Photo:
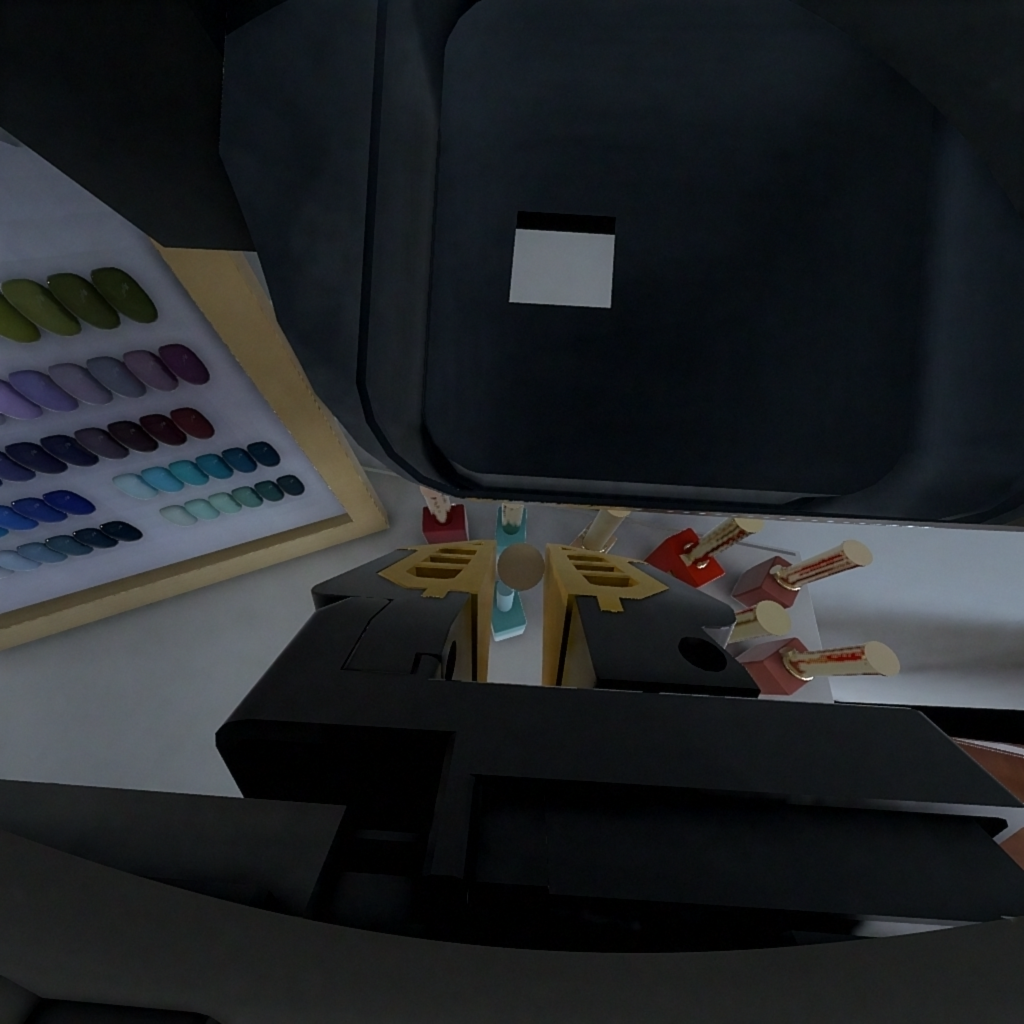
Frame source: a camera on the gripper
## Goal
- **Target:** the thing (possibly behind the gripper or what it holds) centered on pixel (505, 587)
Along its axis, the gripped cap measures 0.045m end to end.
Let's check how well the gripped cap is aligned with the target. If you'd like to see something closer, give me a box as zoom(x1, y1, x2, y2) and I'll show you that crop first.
zoom(480, 510, 600, 630)
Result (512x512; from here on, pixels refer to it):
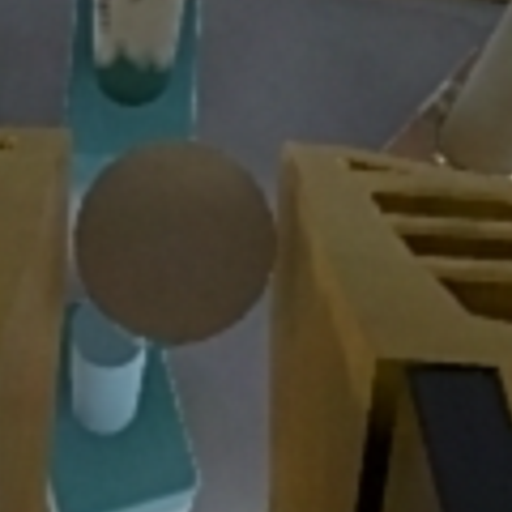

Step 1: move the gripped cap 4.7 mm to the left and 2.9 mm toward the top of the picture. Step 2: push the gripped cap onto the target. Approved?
No. Tilt the gripped cap's top 13 degrees toward the top of the picture, pivoting on its bottom. Then make that move, and push it straight on.

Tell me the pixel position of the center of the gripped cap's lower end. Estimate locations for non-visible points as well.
[160, 287]

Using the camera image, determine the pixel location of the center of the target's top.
[109, 330]

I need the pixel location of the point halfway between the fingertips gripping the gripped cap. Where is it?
[174, 185]

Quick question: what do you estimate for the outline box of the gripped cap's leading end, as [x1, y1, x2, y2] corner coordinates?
[100, 226, 220, 349]

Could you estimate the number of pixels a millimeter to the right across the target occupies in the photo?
8.3

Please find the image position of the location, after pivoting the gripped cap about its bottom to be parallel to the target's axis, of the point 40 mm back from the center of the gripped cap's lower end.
[187, 135]

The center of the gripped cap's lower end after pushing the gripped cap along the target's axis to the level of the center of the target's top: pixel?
[148, 354]
